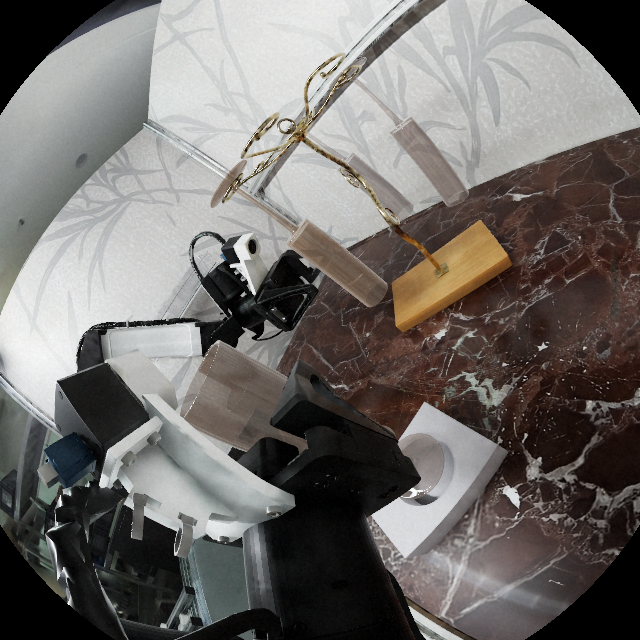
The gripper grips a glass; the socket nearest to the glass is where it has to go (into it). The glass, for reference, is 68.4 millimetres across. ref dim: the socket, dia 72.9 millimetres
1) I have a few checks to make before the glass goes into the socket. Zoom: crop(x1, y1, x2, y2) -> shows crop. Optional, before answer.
crop(120, 270, 490, 640)
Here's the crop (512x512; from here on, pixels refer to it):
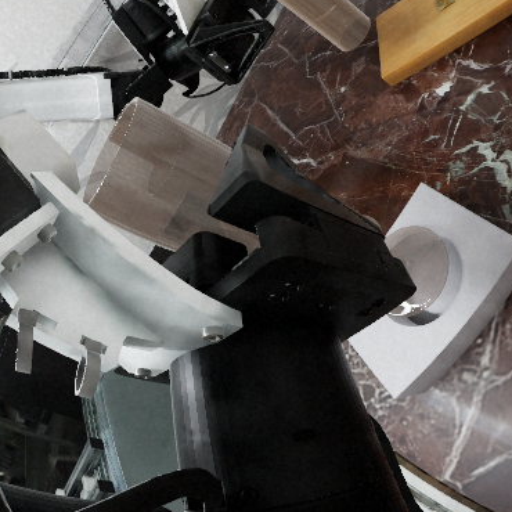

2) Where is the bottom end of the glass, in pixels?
(406, 271)

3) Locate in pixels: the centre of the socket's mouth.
(417, 278)

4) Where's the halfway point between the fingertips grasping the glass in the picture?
(223, 170)

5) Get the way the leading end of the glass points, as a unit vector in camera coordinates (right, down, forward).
[0.76, 0.52, 0.40]

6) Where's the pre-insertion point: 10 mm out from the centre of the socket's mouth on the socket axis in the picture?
(410, 276)

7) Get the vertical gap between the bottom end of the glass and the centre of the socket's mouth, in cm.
0.95 cm

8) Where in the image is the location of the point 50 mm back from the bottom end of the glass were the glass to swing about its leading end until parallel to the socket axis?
(363, 258)

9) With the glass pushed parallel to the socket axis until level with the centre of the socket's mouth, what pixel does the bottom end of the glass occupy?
(413, 273)

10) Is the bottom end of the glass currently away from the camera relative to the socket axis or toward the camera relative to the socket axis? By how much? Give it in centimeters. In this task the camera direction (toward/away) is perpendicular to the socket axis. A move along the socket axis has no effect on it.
away, 0.49 cm

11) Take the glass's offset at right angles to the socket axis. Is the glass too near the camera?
No

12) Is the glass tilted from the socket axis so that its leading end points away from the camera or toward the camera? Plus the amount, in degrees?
away, 1°
